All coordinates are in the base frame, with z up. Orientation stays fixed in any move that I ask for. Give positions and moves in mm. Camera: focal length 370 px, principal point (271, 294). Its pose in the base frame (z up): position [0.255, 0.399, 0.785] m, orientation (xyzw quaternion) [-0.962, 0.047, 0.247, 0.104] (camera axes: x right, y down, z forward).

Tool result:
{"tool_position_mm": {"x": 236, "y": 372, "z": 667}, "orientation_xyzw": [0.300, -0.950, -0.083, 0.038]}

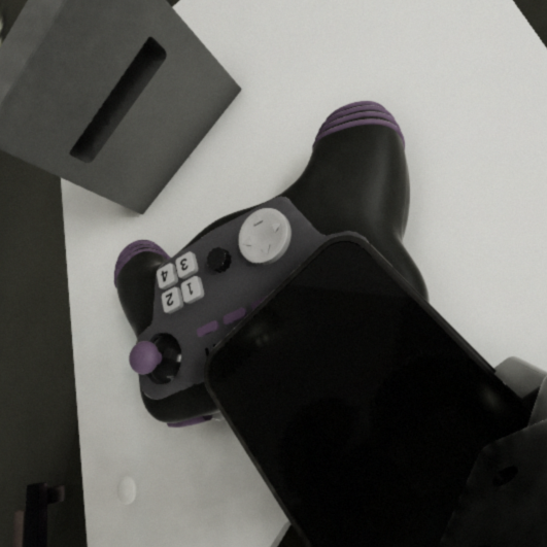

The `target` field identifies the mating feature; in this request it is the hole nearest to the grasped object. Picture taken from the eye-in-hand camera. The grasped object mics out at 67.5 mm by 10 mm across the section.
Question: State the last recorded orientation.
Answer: [0.300, -0.950, -0.083, 0.038]
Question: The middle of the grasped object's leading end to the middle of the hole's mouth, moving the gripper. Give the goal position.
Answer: {"x": 153, "y": 483, "z": 664}
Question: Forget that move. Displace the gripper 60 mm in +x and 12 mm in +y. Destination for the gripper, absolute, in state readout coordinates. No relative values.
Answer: {"x": 296, "y": 384, "z": 667}
